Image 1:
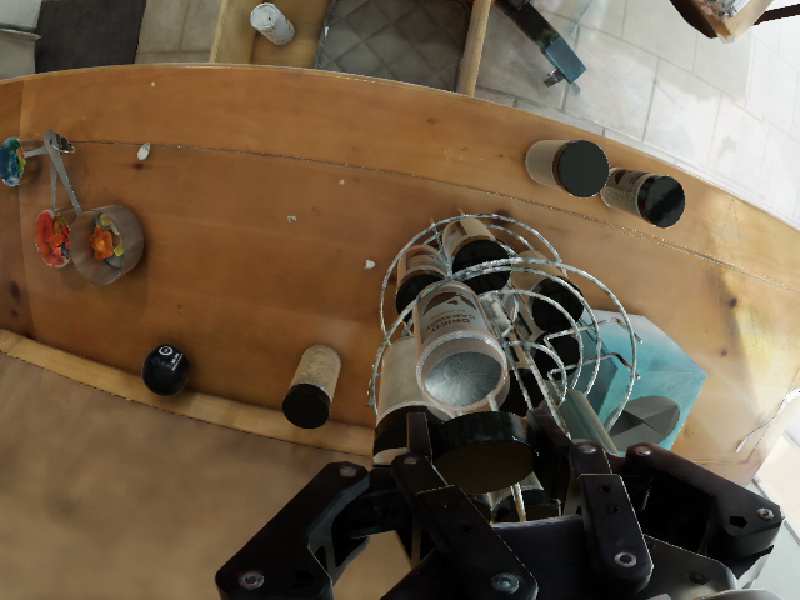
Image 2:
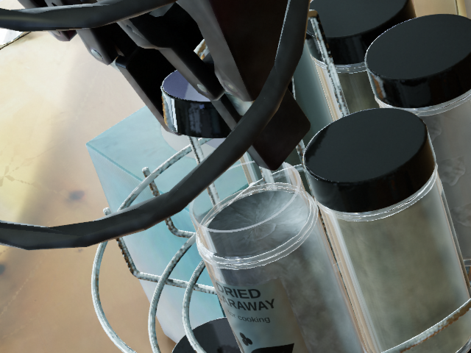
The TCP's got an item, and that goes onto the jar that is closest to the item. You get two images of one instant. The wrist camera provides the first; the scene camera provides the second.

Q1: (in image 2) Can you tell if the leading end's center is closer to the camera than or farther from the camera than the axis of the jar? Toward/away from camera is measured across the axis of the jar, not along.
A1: Farther
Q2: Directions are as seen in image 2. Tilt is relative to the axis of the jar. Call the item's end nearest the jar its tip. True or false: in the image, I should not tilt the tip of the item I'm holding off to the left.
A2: True
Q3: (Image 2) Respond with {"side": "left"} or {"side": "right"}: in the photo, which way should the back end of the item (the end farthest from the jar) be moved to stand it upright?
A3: {"side": "left"}
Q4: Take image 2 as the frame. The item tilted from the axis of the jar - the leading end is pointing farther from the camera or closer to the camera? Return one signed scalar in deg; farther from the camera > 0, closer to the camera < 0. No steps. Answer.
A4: -9.0
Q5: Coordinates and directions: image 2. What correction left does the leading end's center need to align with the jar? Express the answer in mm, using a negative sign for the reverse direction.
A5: 5.1
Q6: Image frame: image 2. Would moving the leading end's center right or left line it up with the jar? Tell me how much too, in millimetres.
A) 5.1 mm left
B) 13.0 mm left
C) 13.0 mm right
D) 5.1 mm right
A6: A
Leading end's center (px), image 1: (478, 443)
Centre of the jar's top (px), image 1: (466, 388)
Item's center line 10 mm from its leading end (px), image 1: (481, 465)
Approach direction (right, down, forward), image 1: [0.01, -0.37, 0.93]
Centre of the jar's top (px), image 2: (244, 194)
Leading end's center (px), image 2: (230, 113)
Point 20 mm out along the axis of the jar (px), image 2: (226, 148)
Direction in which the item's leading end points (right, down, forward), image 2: [0.10, 0.91, 0.39]
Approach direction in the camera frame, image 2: [0.30, 0.79, 0.54]
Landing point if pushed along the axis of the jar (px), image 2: (255, 181)
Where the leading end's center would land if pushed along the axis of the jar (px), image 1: (468, 401)
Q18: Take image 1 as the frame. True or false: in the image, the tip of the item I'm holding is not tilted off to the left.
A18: True
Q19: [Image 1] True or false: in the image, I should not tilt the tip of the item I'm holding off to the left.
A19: False
